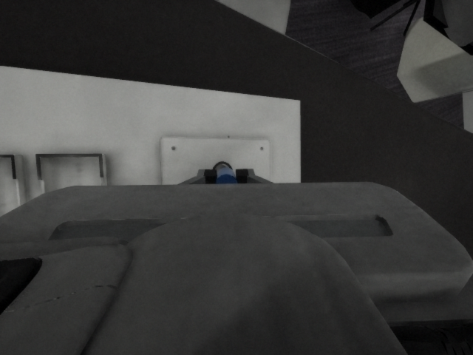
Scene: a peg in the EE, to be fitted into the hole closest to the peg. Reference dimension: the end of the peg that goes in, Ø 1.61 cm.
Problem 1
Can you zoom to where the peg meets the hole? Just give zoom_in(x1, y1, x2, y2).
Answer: zoom_in(180, 110, 280, 210)
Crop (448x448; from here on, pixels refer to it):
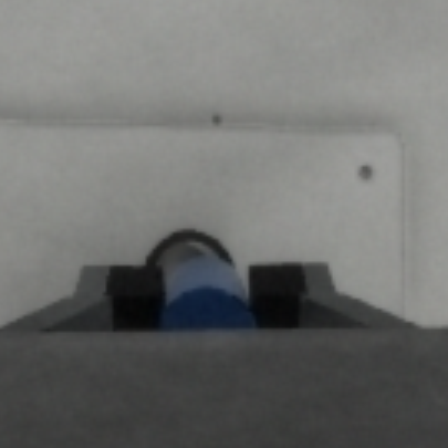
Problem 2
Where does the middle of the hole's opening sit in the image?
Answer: [189, 280]
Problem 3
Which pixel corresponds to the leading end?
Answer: [205, 294]
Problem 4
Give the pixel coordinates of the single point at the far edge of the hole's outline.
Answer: [226, 284]
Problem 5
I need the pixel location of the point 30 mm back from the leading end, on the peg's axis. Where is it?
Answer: [205, 318]
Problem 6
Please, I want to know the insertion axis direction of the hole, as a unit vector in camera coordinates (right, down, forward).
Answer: [-0.41, -0.05, 0.91]
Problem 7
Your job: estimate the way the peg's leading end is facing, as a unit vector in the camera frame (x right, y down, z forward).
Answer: [-0.05, -0.15, 0.99]
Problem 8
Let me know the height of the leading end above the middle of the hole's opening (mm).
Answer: 9.7 mm
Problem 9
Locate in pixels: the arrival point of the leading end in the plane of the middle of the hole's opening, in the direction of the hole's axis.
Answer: [189, 292]
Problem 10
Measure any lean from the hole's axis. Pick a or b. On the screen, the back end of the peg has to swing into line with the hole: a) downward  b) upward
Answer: b
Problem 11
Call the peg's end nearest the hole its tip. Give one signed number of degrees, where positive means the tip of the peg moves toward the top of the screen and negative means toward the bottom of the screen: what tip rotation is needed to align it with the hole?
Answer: -8.0
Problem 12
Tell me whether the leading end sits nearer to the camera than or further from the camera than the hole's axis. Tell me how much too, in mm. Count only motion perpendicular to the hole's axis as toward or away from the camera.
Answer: further, 0.3 mm
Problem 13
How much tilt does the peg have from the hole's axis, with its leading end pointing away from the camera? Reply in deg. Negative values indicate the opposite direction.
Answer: 20.7
